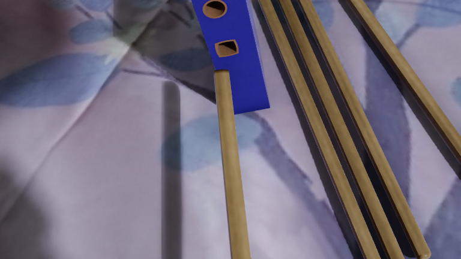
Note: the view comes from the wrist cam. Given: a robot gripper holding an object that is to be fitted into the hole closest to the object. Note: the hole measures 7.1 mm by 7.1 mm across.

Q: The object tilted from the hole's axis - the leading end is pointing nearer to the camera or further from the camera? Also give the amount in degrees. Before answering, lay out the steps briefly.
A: Leading end at [221, 73]
50 mm back along its center line: [233, 189]
If it were straight, that would be at [234, 191]
The difference has a component of 1.9 px nearer to the camera
At about 1.43 px/mm, that's 1.9 / 1.43 = 1.3 mm
Its rear end leans asin(1.3 / 50) = 1° that way, so its leading end points further from the camera
Answer: 1 deg further

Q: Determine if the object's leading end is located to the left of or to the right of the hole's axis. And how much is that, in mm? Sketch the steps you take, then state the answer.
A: Leading end at [221, 73], hole at [226, 48]
Gap along the axis ≈ 8.9 mm
Pushed straight in, it lands at [219, 55]
Its miss has a component of 8.2 px to the left
Scale that way ≈ 2.59 px/mm
Offset = 8.2 / 2.59 = 3.2 mm
Answer: 3.2 mm left

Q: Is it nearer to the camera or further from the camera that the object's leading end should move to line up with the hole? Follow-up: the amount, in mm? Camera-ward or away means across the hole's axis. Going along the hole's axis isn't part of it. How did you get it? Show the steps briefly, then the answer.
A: Leading end at [221, 73], hole at [226, 48]
Gap along the axis ≈ 8.9 mm
Pushed straight in, it lands at [219, 55]
Its miss has a component of 6.4 px further from the camera
Scale that way ≈ 1.8 px/mm
Offset = 6.4 / 1.8 = 3.6 mm
Answer: 3.6 mm nearer

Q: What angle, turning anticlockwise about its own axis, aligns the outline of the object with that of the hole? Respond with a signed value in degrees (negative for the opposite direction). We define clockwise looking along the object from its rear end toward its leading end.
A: 13
